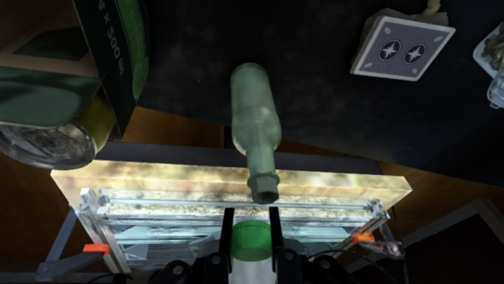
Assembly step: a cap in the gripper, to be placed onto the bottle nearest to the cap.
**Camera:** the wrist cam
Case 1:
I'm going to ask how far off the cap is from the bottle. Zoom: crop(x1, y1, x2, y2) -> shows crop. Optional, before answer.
crop(200, 180, 300, 280)
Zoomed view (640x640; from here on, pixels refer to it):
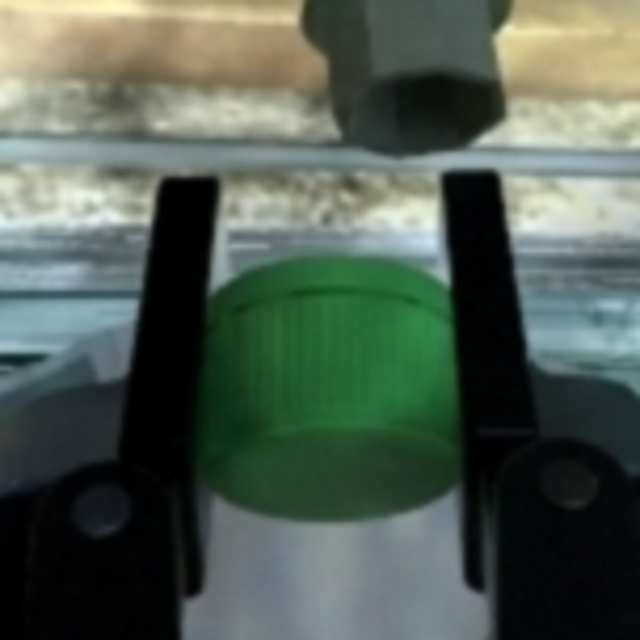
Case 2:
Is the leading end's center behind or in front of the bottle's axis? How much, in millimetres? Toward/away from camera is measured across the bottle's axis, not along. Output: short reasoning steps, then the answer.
Leading end at (331, 316), bottle at (421, 114)
Gap along the axis ≈ 25.0 mm
Pushed straight on, it lands at (313, 98)
Its miss has a component of 28.1 px toward the viewer
Scale that way ≈ 4.48 px/mm
Offset = 28.1 / 4.48 = 6.3 mm
Answer: 6.3 mm in front
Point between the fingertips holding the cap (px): (332, 248)
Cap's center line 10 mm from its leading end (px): (334, 416)
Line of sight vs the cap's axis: 65°
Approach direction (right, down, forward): [-0.09, -0.72, 0.69]
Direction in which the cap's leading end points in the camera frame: [-0.02, -0.70, 0.72]
